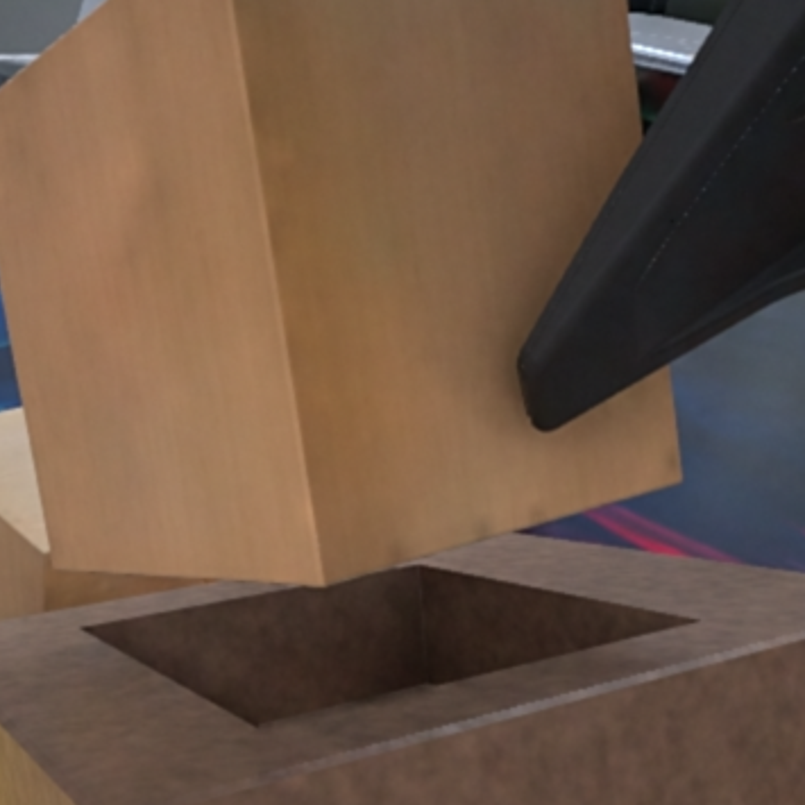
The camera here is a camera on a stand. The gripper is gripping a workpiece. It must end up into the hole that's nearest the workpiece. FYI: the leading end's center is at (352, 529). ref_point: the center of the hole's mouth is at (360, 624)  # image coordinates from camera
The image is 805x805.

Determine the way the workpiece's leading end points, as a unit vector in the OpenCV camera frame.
[0.16, 0.98, 0.12]

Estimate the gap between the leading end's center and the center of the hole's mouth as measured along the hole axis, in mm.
12.4

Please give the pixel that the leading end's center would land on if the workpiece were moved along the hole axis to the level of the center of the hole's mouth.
(360, 624)

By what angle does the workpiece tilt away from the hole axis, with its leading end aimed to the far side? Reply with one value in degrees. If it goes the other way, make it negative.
-1

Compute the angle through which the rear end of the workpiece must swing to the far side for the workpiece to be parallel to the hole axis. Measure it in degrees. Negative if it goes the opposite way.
-1

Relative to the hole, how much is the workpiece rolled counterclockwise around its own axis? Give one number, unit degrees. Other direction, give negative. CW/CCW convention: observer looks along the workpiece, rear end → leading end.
10

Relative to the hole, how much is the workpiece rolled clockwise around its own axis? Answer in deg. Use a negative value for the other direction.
-10

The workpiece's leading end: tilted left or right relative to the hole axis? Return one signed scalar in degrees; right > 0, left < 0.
4
